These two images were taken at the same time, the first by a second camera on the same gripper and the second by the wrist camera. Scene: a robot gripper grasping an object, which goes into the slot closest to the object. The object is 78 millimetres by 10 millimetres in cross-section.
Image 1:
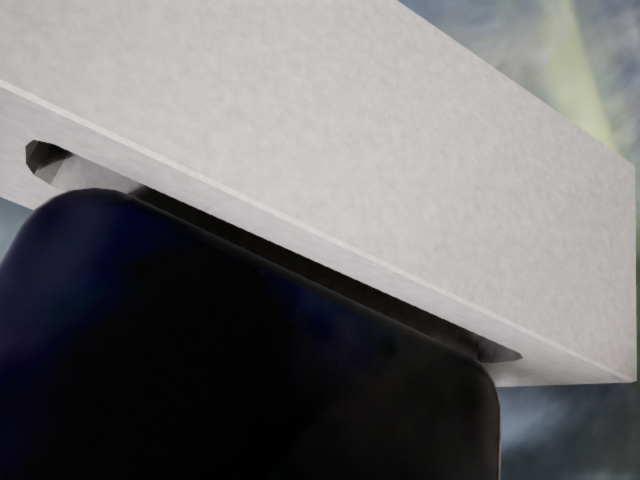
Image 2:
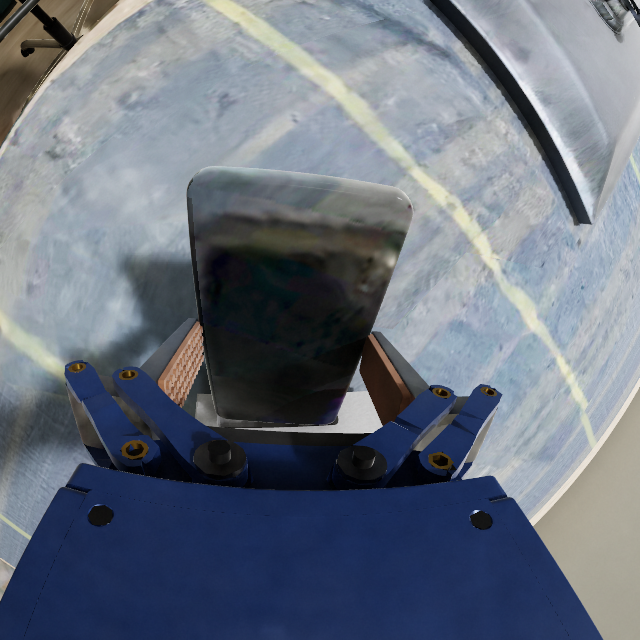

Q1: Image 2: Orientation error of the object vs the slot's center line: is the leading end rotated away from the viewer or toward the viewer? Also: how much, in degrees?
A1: 5° away
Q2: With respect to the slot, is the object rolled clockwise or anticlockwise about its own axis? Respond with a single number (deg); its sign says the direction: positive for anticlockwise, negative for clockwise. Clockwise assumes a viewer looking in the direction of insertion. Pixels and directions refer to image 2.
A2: -6
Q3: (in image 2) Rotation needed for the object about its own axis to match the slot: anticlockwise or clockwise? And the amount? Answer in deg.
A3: 6° anticlockwise
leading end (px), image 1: (317, 290)
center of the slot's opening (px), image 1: (306, 276)
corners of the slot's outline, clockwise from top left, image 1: (24, 131), (533, 359), (476, 364), (26, 175)
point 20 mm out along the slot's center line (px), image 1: (269, 411)
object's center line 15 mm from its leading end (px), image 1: (295, 389)
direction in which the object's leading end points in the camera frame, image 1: [0.19, -0.86, 0.47]
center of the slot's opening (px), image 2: (278, 418)
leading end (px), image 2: (275, 418)
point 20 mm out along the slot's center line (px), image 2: (280, 401)
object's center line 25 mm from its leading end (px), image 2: (277, 398)
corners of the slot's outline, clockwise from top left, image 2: (217, 410), (336, 408), (339, 424), (216, 427)
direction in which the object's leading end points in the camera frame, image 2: [-0.15, 0.70, 0.70]
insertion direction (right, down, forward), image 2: [-0.16, 0.76, 0.63]
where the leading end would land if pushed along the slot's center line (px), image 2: (275, 419)
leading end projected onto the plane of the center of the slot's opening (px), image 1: (319, 281)
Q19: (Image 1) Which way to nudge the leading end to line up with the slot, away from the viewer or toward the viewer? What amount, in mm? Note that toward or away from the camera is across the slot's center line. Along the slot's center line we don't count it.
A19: 0.7 mm toward
